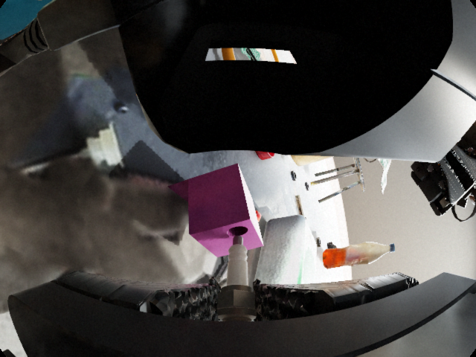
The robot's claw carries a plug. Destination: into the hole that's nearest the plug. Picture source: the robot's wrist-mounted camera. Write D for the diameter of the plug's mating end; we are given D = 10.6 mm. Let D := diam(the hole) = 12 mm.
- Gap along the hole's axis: 0.19 cm
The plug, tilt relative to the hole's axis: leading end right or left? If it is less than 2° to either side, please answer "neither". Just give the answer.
Right
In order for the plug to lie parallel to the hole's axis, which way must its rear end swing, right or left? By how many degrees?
Right, 9°
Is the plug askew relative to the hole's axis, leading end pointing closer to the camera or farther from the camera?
Farther
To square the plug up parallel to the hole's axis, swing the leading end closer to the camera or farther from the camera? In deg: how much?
Closer, 9°
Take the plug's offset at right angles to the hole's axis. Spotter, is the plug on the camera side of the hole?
No
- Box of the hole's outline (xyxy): [226, 226, 248, 236]
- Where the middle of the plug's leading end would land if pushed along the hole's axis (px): [237, 234]
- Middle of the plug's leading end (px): [238, 237]
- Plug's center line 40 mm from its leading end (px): [237, 305]
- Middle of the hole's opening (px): [237, 231]
